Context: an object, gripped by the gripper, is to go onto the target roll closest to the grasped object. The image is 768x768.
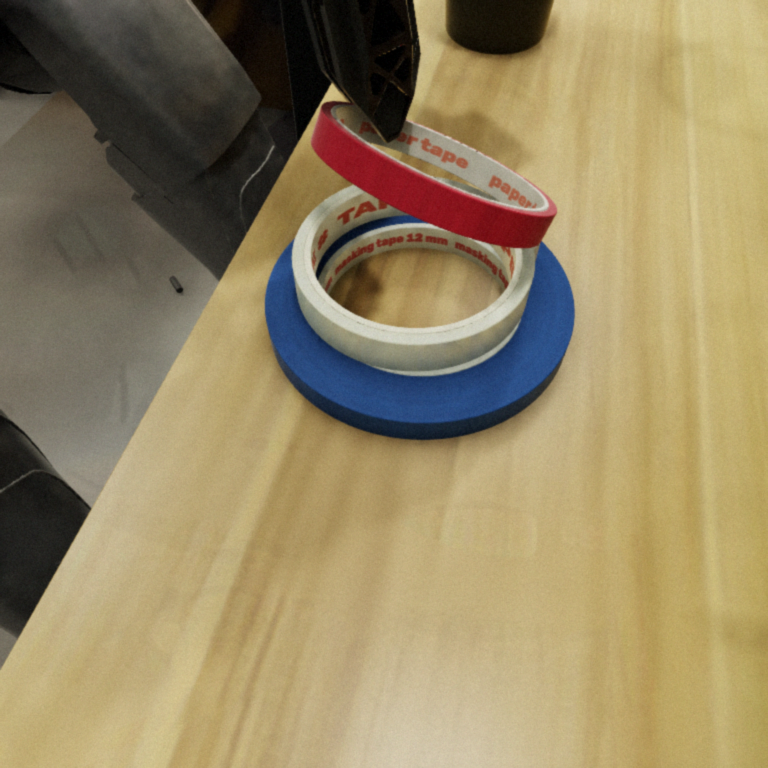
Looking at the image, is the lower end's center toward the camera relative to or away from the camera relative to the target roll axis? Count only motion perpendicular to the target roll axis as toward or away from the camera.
away

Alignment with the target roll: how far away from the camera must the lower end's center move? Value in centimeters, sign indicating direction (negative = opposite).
-0.58

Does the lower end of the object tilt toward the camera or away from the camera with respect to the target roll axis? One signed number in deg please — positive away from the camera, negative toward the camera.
-23

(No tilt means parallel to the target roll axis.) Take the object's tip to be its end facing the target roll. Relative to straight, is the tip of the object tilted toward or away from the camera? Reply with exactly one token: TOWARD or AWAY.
TOWARD

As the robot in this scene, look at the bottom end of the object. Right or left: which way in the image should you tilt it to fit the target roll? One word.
right

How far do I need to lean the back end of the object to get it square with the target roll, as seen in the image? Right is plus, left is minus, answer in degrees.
-20°

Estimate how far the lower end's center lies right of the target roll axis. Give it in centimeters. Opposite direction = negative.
0.30

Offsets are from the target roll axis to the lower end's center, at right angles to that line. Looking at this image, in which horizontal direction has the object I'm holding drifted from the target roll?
To the right.

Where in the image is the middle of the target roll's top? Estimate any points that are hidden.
(416, 249)

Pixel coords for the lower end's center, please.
(428, 187)

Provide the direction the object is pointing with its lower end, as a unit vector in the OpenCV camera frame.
[-0.37, 0.78, 0.50]

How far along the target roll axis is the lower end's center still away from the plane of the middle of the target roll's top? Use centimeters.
2.32 cm

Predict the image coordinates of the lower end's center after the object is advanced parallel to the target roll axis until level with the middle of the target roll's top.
(425, 238)
